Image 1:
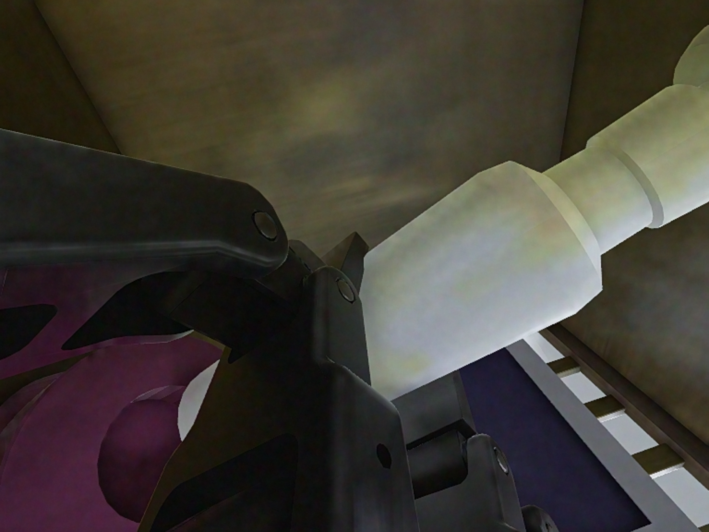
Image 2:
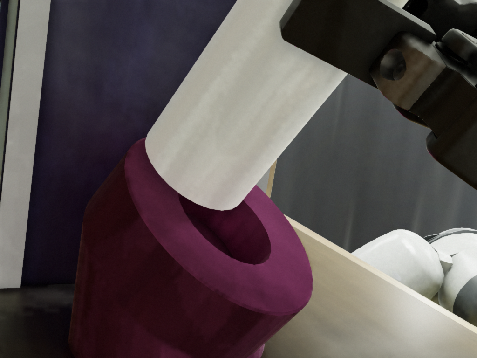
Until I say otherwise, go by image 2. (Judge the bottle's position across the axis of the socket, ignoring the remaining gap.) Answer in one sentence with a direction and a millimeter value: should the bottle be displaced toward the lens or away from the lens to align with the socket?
It should be displaced 1.1 mm toward the lens.

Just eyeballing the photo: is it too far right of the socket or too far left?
It's too far left.

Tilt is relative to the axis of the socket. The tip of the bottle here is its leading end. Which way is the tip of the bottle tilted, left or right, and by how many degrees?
Right, 3 degrees

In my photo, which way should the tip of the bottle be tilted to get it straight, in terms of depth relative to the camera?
Toward the camera

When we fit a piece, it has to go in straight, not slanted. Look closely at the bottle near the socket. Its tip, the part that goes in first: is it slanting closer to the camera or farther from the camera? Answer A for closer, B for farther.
B
